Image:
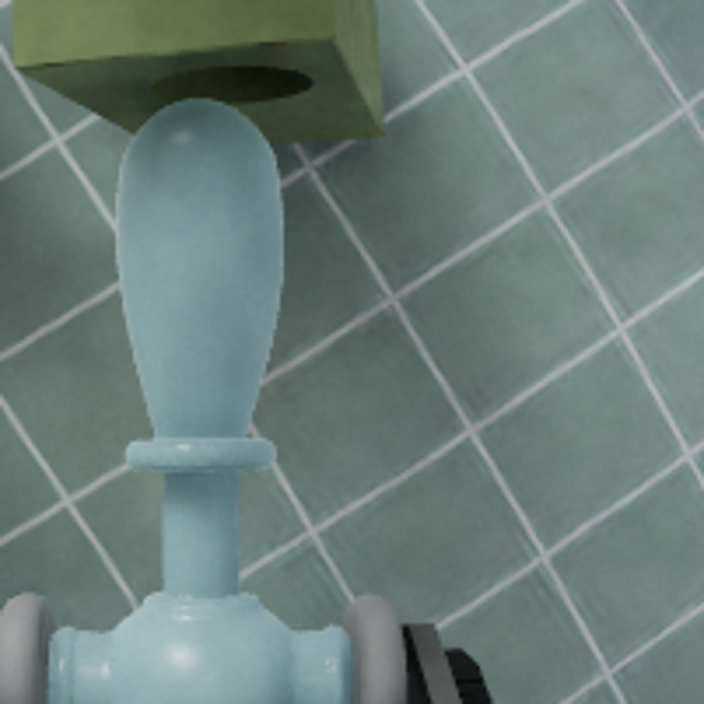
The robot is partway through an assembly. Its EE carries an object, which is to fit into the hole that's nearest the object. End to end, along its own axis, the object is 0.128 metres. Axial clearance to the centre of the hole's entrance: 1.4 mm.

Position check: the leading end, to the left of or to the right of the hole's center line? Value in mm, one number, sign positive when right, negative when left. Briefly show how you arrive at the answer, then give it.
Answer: Leading end at (197,102), hole at (230,86)
Gap along the axis ≈ 1.4 mm
Pushed straight in, it lands at (197,95)
Its miss has a component of 33.3 px left
Scale that way ≈ 5.33 px/mm
Offset = 33.3 / 5.33 = 6.2 mm
Answer: -6.2
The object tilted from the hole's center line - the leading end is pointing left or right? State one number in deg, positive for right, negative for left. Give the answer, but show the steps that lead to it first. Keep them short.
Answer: Leading end at (197,102)
50 mm back along its center line: (198,365)
If it were straight, that would be at (204,365)
The difference has a component of 5.5 px left
At about 5.41 px/mm, that's 5.5 / 5.41 = 1.0 mm
Its tail end leans asin(1.0 / 50) = 1° that way, so its leading end points right
Answer: +1
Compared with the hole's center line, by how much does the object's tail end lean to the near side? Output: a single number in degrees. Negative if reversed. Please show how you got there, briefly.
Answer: If it were straight, the object would be seen about 78° from end-on
It's seen about 71° from end-on
Its tail end leans 78 - 71 = 7° to the near side, so its leading end points to the far side
Answer: +7
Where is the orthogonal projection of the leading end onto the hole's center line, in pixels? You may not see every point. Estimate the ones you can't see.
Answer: (230,93)
